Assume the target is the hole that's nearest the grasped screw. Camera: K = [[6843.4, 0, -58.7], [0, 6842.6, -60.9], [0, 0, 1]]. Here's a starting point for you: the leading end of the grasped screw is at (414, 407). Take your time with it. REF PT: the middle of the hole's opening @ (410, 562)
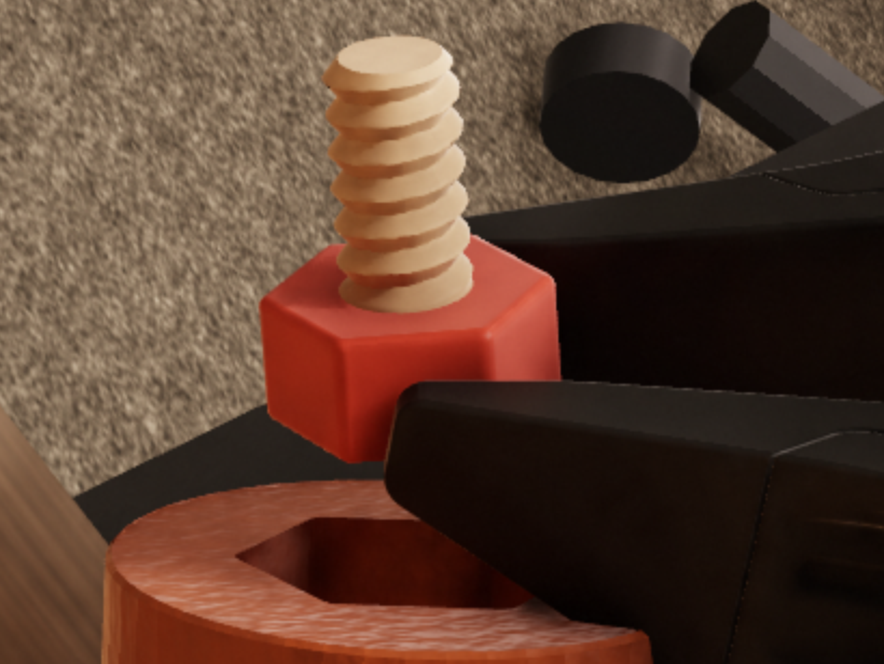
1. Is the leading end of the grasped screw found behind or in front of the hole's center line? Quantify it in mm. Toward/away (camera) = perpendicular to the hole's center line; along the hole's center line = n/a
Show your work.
Leading end at (414, 407), hole at (410, 562)
Gap along the axis ≈ 14.8 mm
Pushed straight in, it lands at (408, 561)
Its miss has a component of 0.7 px away from the viewer
Scale that way ≈ 3.04 px/mm
Offset = 0.7 / 3.04 = 0.2 mm
Answer: 0.2 mm behind
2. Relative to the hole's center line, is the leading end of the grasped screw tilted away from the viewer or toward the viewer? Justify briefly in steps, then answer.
If it were straight, the grasped screw would be seen about 75° from end-on
It's seen about 66° from end-on
Its back end leans 75 - 66 = 9° toward the viewer, so its leading end points away from the viewer
Answer: away
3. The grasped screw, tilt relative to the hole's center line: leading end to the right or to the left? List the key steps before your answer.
Leading end at (414, 407)
30 mm back along its center line: (392, 106)
If it were straight, that would be at (427, 91)
The difference has a component of 34.2 px to the left
At about 10.98 px/mm, that's 34.2 / 10.98 = 3.1 mm
Its back end leans asin(3.1 / 30) = 6° that way, so its leading end points to the right
Answer: right
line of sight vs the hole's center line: 74 deg
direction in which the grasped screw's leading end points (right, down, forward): [0.09, 0.94, 0.34]
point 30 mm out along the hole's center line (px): (423, 248)
